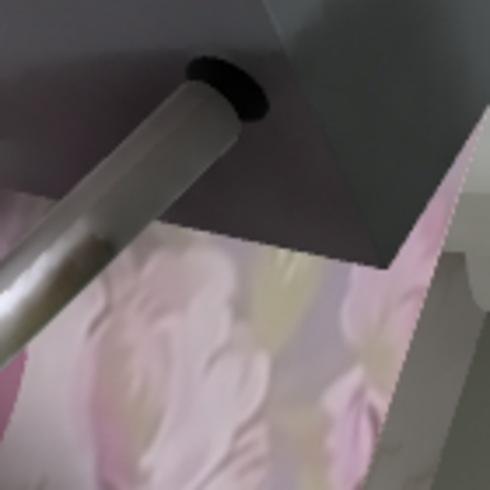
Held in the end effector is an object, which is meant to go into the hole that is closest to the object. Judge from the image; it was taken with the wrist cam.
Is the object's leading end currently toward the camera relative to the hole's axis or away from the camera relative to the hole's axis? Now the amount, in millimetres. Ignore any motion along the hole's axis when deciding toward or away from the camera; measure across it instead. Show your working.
Leading end at [211, 110], hole at [227, 89]
Gap along the axis ≈ 1.9 mm
Pushed straight in, it lands at [220, 97]
Its miss has a component of 10.0 px away from the camera
Scale that way ≈ 5.02 px/mm
Offset = 10.0 / 5.02 = 2.0 mm
So: Away, 2.0 mm

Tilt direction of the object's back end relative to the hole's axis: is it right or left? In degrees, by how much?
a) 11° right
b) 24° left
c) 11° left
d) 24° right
c
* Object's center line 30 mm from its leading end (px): [18, 297]
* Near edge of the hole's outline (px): [241, 68]
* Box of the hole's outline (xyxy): [186, 56, 269, 122]
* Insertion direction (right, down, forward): [0.54, -0.77, 0.33]
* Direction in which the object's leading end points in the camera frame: [0.69, -0.66, 0.32]
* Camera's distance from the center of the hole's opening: 23.1 cm
